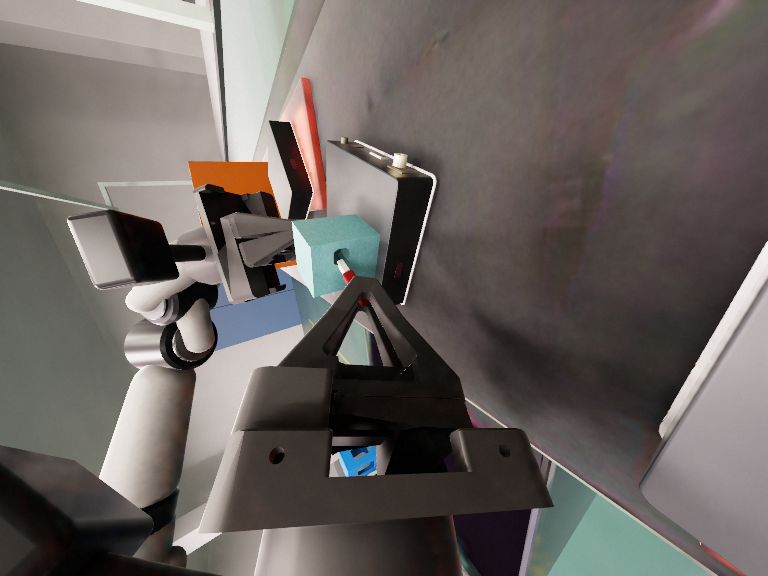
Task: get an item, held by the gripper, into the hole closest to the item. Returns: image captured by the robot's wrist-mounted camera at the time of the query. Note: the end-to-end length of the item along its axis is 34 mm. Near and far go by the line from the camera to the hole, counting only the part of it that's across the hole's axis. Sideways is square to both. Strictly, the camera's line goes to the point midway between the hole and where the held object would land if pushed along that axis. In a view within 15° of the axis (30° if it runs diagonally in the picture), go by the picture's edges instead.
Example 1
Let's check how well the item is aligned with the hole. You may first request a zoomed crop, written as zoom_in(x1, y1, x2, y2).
zoom_in(300, 220, 400, 320)
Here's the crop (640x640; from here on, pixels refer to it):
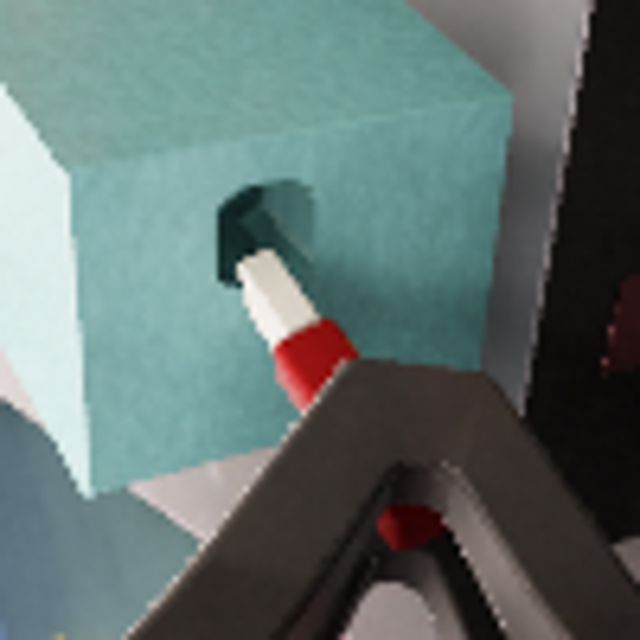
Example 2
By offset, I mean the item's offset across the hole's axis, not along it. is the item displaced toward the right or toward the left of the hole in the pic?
toward the left
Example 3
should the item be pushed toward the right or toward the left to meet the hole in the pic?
toward the right
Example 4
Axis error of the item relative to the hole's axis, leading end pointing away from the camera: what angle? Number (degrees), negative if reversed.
-9
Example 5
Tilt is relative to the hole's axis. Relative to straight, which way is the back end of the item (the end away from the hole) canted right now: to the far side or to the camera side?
Far side
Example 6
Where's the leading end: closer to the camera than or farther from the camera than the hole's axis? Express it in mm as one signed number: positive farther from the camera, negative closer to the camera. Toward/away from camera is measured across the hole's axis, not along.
2.9
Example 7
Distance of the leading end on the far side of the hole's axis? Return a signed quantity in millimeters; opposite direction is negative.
2.9
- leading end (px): (259, 280)
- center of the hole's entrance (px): (266, 235)
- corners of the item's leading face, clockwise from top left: (237, 260), (270, 246), (280, 299), (248, 313)
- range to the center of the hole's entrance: 15.4 cm
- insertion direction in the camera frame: [-0.53, -0.58, 0.62]
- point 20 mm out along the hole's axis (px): (358, 345)
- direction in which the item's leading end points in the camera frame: [-0.53, -0.69, 0.49]
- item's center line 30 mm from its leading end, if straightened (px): (400, 458)
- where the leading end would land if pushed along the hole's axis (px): (254, 274)
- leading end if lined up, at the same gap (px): (271, 241)
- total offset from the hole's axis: 4.5 mm
